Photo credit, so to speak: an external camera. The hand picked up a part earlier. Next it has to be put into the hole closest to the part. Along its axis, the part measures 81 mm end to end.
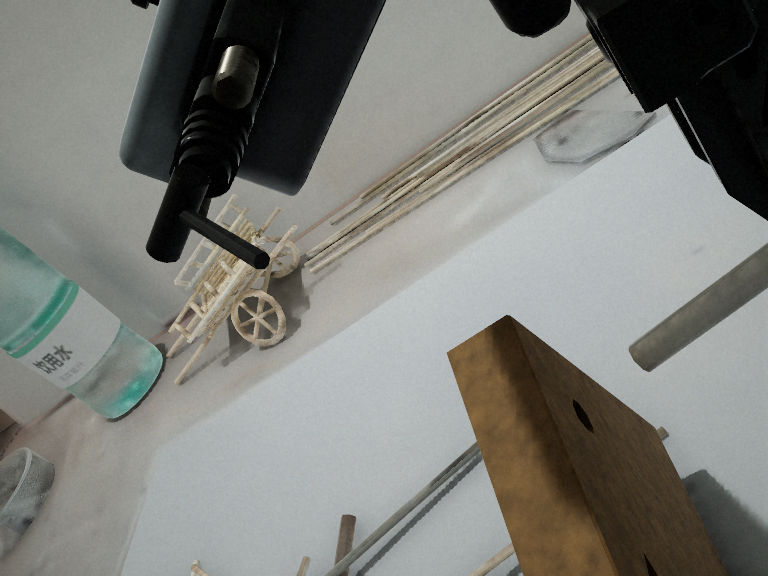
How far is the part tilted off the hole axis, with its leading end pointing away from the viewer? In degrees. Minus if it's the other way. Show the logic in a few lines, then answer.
If it were straight, the part would be seen about 81° from end-on
It's seen about 73° from end-on
Its rear end leans 81 - 73 = 8° toward the viewer, so its leading end points away from the viewer
So: 8
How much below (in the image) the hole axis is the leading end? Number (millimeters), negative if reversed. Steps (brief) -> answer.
Leading end at (638, 358), hole at (582, 416)
Gap along the axis ≈ 17.5 mm
Pushed straight in, it lands at (570, 398)
Its miss has a component of 22.1 px toward the top of the picture
Scale that way ≈ 4.6 px/mm
Offset = 22.1 / 4.6 = 4.8 mm
So: -4.8
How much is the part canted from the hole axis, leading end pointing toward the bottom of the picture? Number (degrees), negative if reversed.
6
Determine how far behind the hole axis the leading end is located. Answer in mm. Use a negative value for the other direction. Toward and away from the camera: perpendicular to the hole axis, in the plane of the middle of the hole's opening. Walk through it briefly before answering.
Leading end at (638, 358), hole at (582, 416)
Gap along the axis ≈ 17.5 mm
Pushed straight in, it lands at (570, 398)
Its miss has a component of 1.5 px toward the viewer
Scale that way ≈ 1.09 px/mm
Offset = 1.5 / 1.09 = 1.4 mm
So: -1.4
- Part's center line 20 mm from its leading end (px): (714, 302)
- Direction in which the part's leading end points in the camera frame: [-0.64, 0.61, 0.46]
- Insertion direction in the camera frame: [-0.77, 0.53, 0.35]
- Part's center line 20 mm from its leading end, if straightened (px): (723, 310)
